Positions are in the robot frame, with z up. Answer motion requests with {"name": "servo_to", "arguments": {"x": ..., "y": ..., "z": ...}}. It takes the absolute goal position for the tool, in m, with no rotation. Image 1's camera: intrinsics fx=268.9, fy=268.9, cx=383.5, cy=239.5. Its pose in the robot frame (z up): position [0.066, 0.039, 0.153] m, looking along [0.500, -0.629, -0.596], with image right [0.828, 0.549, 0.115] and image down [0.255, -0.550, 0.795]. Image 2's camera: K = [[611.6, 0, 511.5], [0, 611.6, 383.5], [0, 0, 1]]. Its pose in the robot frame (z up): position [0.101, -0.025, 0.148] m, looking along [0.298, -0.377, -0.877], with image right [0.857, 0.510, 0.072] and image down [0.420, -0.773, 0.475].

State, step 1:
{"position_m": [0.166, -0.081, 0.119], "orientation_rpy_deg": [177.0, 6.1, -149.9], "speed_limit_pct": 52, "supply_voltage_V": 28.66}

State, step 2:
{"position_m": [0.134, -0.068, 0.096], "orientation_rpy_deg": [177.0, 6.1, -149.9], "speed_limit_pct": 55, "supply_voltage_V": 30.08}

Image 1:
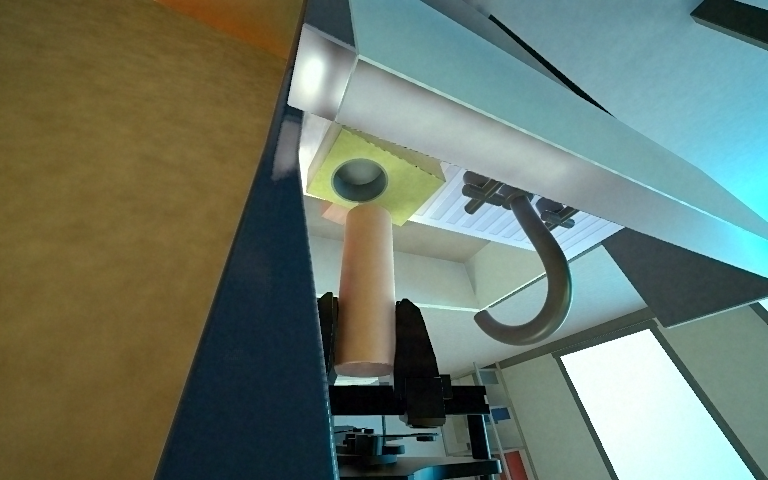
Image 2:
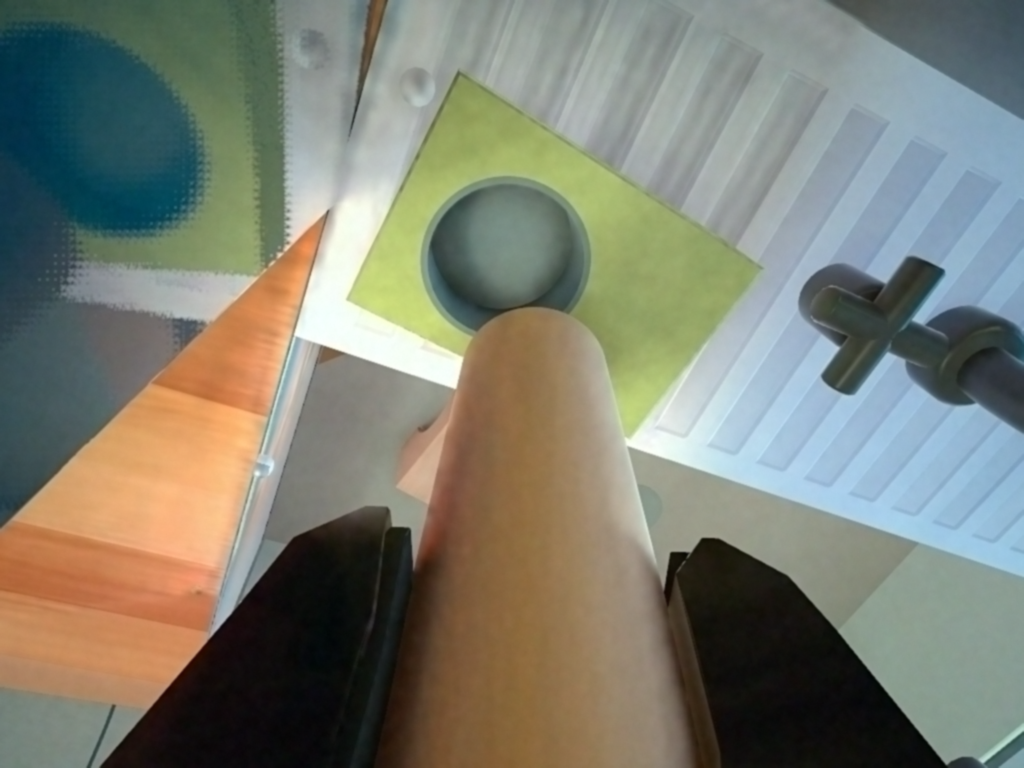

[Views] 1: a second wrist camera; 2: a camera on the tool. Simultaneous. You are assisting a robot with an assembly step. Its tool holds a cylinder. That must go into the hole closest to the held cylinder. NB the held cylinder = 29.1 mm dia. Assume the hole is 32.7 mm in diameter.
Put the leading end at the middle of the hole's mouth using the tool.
{"name": "servo_to", "arguments": {"x": 0.121, "y": -0.055, "z": 0.081}}
